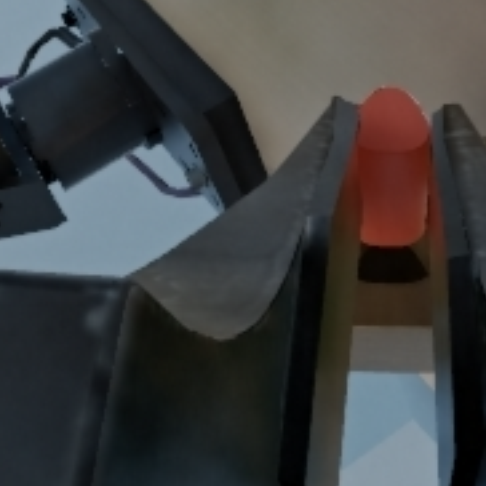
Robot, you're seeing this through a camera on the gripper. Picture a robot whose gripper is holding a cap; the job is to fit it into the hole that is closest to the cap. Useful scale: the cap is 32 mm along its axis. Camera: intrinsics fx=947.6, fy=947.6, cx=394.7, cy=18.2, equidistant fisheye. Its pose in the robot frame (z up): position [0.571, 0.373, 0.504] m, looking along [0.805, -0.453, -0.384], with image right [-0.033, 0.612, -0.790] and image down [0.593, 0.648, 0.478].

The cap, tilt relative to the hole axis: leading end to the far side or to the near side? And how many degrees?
0 degrees
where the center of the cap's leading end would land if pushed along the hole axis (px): (388, 232)
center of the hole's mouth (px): (389, 243)
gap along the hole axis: 6 mm
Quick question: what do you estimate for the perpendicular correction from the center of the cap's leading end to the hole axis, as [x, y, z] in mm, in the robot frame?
[-0.1, 1.7, 1.2]
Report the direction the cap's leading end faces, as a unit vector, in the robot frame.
[1.00, 0.04, 0.00]
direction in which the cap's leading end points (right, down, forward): [-0.01, 0.62, 0.79]
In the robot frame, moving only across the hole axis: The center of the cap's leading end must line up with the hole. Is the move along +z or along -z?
+z
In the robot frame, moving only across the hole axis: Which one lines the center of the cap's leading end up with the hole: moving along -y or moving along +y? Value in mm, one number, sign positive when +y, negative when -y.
2
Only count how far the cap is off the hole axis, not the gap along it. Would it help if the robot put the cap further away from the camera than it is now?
No
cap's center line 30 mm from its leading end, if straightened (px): (388, 128)
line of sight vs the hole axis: 25 degrees
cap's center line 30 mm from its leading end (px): (389, 129)
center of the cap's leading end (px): (388, 218)
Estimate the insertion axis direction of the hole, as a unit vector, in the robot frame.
[1.00, 0.05, 0.00]
